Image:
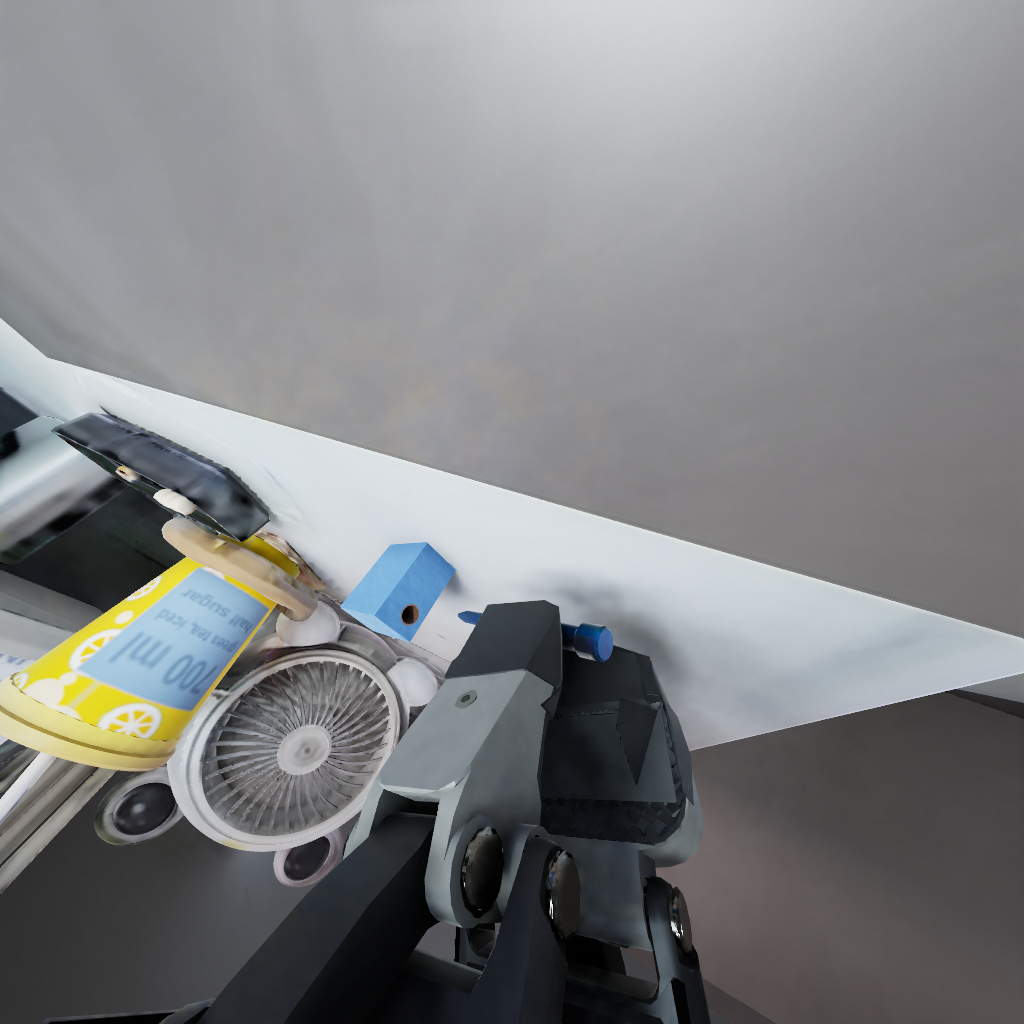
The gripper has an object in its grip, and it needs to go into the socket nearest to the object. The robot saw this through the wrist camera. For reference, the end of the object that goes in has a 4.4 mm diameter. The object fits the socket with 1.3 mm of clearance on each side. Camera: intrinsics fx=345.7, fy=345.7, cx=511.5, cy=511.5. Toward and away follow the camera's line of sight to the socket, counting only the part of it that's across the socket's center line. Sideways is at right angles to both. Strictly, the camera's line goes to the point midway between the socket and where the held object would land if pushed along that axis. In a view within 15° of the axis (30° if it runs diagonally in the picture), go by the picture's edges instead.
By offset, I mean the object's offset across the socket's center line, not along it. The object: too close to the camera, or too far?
Too far
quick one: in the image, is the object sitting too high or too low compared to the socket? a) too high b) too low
a
